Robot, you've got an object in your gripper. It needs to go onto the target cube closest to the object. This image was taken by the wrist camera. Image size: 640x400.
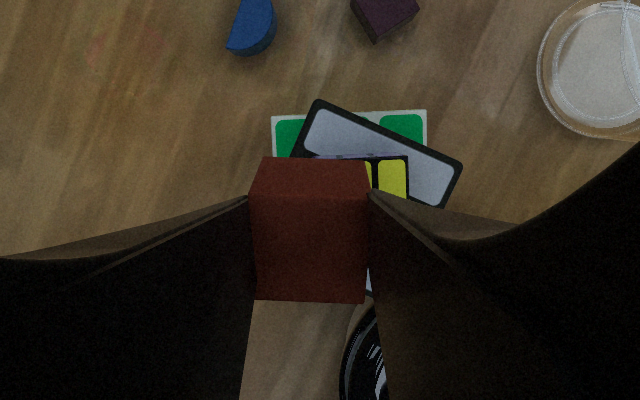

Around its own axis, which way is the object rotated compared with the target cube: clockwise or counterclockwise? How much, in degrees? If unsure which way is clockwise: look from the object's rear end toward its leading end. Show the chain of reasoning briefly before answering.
Across its leading end, its midline runs from [262, 203] to [361, 207]
Matched to the target cube, that would run from [262, 207] to [361, 202]
So it's rolled about 6° clockwise
=> 6° clockwise
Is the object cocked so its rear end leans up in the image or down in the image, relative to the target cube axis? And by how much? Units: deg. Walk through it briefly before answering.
Leading end at [311, 205]
20 mm back along its center line: [309, 239]
If it were straight, that would be at [308, 218]
The difference has a component of 22.4 px down in the image
At about 4.47 px/mm, that's 22.4 / 4.47 = 5.0 mm
Its rear end leans asin(5.0 / 20) = 14° that way, so its leading end points up in the image
=> 14° down
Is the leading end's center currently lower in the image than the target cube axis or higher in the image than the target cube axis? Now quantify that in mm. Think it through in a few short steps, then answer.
Leading end at [311, 205], target cube at [359, 208]
Gap along the axis ≈ 12.6 mm
Pushed straight on, it lands at [313, 198]
Its miss has a component of 9.6 px up in the image
Scale that way ≈ 3.5 px/mm
Offset = 9.6 / 3.5 = 2.7 mm
=> 2.7 mm higher
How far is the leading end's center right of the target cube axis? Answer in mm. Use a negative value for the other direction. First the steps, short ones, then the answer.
Leading end at [311, 205], target cube at [359, 208]
Gap along the axis ≈ 12.6 mm
Pushed straight on, it lands at [313, 198]
Its miss has a component of 45.7 px left
Scale that way ≈ 3.54 px/mm
Offset = 45.7 / 3.54 = 12.9 mm
=> -12.9
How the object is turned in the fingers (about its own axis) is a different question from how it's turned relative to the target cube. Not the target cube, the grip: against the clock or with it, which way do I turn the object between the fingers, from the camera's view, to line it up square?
against
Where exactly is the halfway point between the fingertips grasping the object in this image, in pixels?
[306, 208]
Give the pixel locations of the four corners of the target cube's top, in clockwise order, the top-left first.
[305, 160], [408, 155], [411, 255], [311, 260]
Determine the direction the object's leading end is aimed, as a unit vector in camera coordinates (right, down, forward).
[0.01, -0.37, 0.93]
